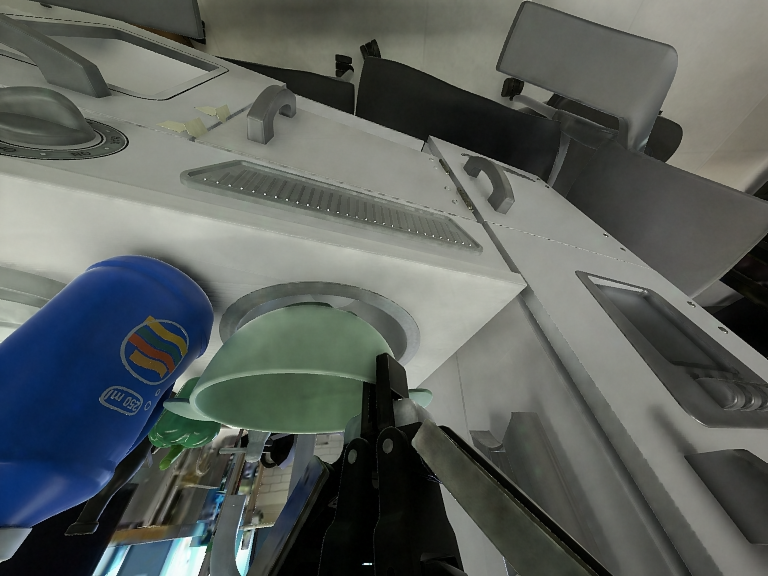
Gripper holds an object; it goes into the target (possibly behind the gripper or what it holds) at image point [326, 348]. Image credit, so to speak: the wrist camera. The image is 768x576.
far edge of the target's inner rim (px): [320, 380]
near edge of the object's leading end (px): [322, 301]
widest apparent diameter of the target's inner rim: 170 px
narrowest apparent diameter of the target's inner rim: 85 px
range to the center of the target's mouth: 21.6 cm
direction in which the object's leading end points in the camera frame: [-0.05, -0.74, 0.67]
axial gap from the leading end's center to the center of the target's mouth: 2.6 mm
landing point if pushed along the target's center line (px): [319, 328]
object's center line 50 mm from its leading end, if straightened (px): [308, 399]
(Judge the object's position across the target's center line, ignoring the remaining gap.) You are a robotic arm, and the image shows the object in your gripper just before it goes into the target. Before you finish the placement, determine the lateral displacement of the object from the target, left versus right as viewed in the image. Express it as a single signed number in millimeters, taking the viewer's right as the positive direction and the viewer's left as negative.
-7.2 mm
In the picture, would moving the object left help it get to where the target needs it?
No
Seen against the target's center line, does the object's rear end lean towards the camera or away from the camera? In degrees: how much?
away, 1 degree
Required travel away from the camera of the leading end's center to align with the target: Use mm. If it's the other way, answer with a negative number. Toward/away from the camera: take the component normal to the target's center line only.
31.0
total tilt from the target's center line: 1 degree
